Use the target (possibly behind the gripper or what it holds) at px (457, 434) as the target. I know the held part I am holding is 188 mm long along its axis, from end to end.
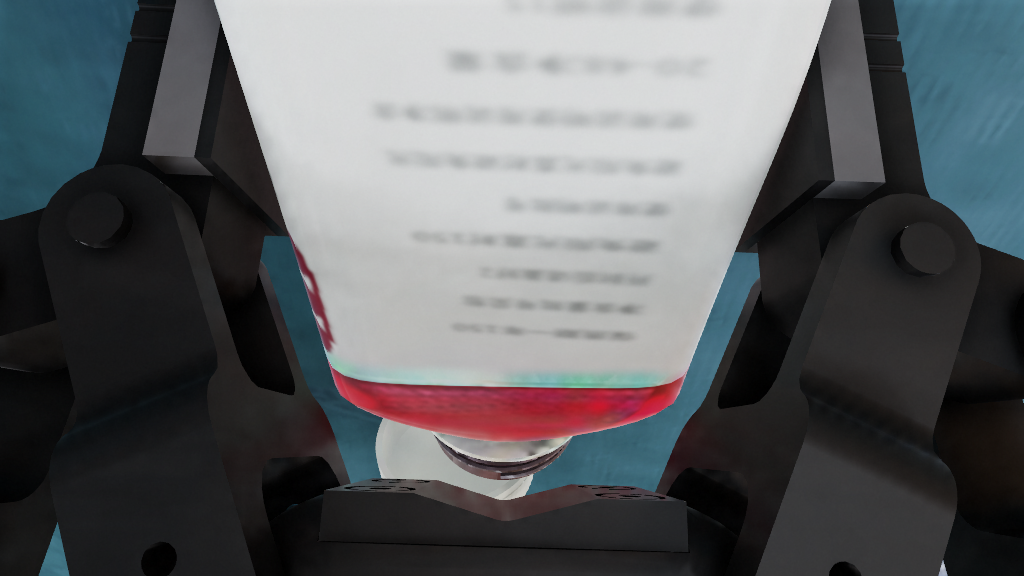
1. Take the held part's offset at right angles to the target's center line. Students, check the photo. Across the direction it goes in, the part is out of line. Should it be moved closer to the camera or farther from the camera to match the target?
Farther
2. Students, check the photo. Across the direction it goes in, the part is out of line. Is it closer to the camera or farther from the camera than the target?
Closer
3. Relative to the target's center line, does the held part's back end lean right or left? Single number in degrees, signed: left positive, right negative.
1
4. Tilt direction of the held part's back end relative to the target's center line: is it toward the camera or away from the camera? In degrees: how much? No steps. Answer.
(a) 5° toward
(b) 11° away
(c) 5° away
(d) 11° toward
a
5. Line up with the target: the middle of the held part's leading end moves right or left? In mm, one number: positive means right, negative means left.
-11.2
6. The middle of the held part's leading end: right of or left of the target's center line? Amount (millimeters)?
Right, 11.2 mm
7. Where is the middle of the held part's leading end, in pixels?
[502, 415]
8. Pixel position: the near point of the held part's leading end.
[503, 480]
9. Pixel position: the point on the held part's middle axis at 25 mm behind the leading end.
[504, 352]
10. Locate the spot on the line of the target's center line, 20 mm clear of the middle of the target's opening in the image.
[456, 383]
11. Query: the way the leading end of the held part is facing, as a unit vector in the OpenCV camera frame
[-0.03, 0.71, 0.70]
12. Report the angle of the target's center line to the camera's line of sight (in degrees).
36°
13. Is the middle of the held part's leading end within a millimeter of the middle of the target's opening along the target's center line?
No
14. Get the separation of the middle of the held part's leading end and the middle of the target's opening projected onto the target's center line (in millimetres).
9.0 mm
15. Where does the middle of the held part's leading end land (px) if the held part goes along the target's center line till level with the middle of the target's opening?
[501, 438]
